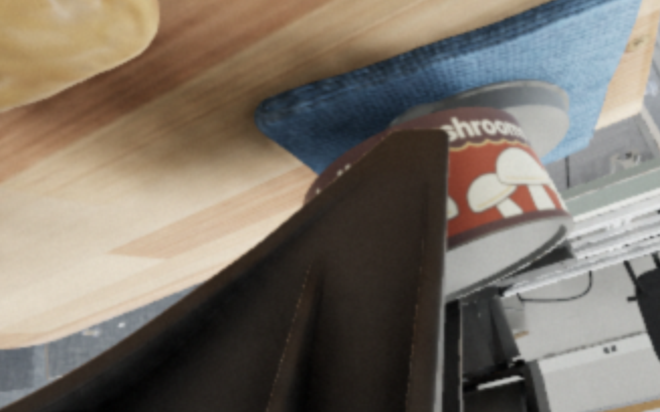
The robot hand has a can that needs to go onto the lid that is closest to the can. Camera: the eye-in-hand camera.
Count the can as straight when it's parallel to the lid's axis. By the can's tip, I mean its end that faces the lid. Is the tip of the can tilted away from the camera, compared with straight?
Yes
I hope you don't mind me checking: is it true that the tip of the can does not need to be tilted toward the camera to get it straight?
No
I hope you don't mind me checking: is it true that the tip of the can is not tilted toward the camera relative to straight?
Yes
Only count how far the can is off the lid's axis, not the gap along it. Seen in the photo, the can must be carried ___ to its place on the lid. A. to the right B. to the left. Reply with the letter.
A
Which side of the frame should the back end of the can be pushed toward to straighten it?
Left
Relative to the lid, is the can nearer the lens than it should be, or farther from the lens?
Nearer
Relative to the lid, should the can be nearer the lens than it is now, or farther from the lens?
Farther
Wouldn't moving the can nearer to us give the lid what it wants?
No
